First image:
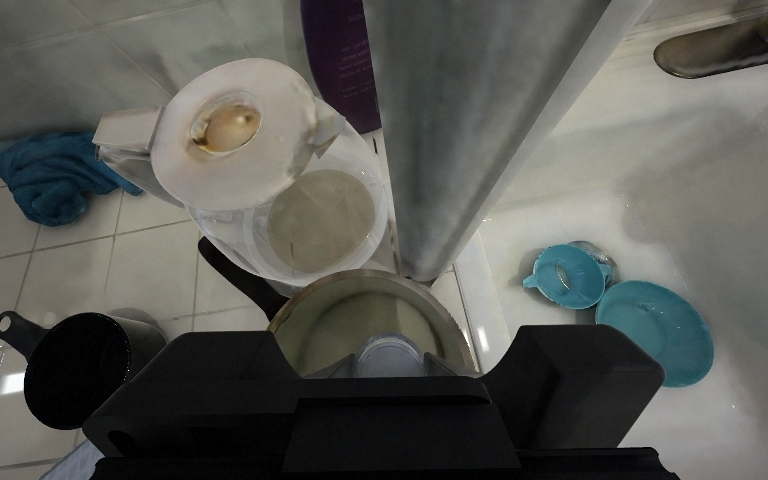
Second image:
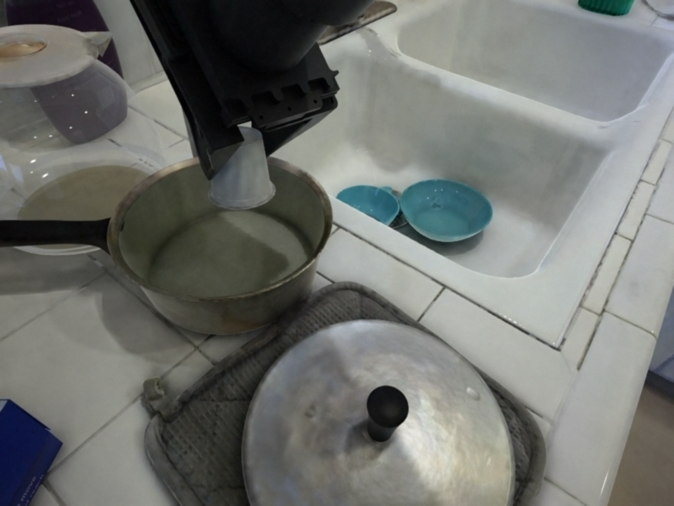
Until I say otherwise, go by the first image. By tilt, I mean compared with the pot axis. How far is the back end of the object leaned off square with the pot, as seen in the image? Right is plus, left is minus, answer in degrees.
5°
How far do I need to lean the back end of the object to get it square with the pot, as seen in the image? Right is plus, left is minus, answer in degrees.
-5°
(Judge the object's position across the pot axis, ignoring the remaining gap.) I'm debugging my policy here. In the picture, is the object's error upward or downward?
Upward
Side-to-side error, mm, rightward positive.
22.5 mm
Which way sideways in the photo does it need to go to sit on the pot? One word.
left
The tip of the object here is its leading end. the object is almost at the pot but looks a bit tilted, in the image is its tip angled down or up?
its tip is angled down.
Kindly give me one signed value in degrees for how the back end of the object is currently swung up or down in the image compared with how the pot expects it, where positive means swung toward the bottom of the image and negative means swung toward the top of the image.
-7°
